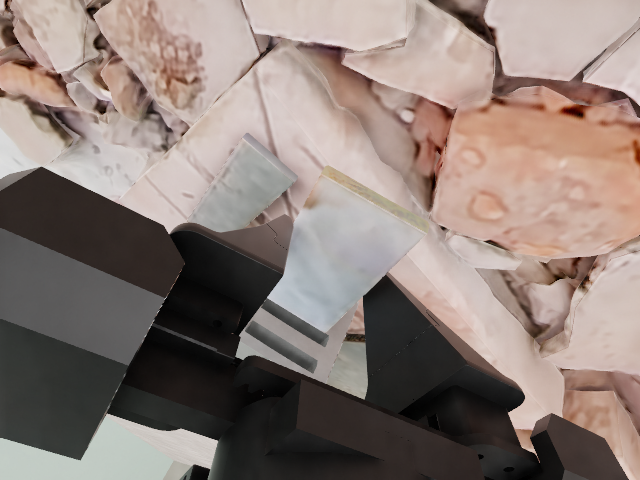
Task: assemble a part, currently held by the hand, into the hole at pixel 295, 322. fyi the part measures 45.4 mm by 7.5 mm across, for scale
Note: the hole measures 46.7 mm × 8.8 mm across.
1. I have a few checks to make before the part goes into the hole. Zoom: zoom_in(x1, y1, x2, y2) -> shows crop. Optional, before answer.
zoom_in(210, 140, 470, 400)
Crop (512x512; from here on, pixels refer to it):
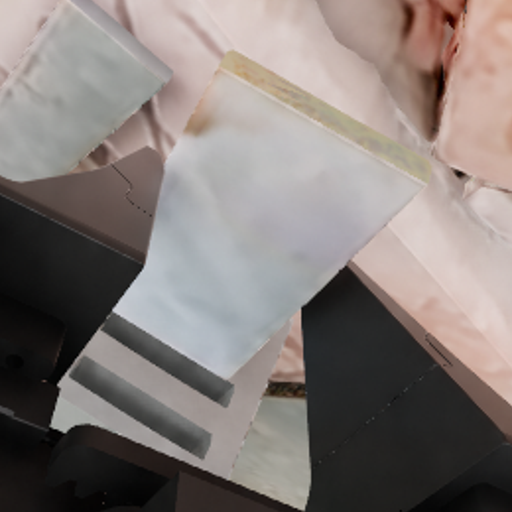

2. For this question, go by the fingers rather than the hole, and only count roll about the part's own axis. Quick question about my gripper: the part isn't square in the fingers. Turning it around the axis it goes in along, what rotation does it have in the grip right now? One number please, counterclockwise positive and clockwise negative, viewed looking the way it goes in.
-11°

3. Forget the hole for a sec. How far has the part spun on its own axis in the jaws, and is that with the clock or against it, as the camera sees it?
11 degrees with the clock

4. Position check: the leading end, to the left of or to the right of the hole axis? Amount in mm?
8.1 mm left

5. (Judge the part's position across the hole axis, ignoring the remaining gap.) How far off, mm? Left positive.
8.1 mm

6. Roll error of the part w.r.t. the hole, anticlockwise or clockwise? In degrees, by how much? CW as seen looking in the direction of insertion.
1° anticlockwise

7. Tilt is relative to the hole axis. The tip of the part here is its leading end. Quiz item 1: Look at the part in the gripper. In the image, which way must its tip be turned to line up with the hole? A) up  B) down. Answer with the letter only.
B

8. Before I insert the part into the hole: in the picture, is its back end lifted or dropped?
Dropped

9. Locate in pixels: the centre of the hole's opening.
(168, 358)

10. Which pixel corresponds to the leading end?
(163, 330)

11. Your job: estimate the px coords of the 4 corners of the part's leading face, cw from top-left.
(102, 280), (235, 360), (225, 381), (89, 299)

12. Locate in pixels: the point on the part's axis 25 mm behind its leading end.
(192, 292)

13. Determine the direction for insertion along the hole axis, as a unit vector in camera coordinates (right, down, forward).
[-0.37, 0.56, 0.74]

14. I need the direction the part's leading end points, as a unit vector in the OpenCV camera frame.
[-0.35, 0.54, 0.77]

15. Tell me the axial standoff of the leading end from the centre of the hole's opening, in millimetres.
19.7

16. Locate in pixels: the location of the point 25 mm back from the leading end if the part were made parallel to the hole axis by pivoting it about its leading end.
(194, 290)

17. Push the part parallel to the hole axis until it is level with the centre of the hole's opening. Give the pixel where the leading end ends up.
(143, 357)
